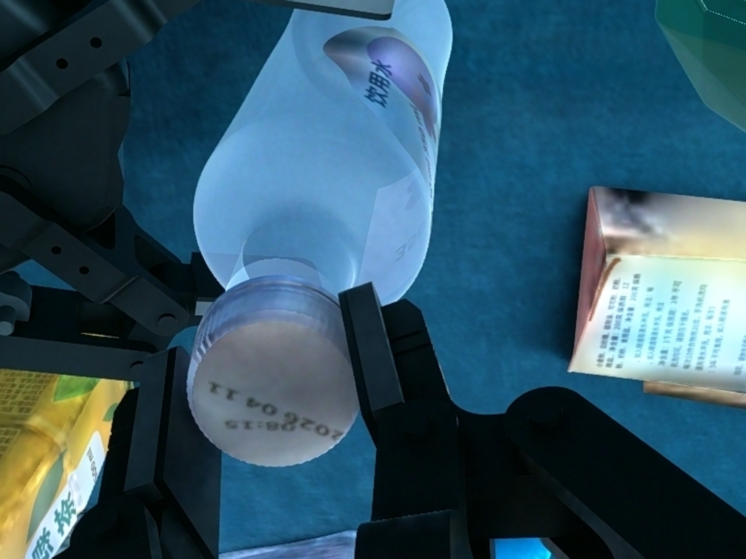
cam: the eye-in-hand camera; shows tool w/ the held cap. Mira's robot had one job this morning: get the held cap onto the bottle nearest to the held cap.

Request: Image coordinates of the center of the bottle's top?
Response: [283, 310]

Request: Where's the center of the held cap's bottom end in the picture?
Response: [278, 352]

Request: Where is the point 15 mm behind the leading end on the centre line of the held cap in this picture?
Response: [275, 386]

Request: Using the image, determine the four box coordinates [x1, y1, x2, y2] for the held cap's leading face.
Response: [194, 274, 361, 426]

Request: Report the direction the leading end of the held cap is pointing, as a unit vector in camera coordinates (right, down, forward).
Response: [-0.06, -0.34, 0.94]

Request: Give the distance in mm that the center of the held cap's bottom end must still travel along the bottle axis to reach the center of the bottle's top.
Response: 9 mm

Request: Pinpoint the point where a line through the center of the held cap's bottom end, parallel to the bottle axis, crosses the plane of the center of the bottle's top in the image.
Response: [286, 327]

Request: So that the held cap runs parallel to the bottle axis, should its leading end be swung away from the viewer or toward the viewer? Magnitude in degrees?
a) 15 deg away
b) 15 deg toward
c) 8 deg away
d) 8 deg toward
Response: b

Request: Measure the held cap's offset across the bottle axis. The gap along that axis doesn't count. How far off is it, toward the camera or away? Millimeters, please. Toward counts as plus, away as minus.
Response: -4 mm

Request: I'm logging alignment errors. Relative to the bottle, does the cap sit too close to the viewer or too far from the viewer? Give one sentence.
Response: It sits too far from the viewer.

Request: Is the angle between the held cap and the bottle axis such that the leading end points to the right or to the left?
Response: Left

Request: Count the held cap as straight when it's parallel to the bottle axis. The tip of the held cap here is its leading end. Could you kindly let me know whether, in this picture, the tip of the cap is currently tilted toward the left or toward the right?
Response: The tip is tilted toward the left.

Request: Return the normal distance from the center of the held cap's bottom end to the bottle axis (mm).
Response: 4 mm
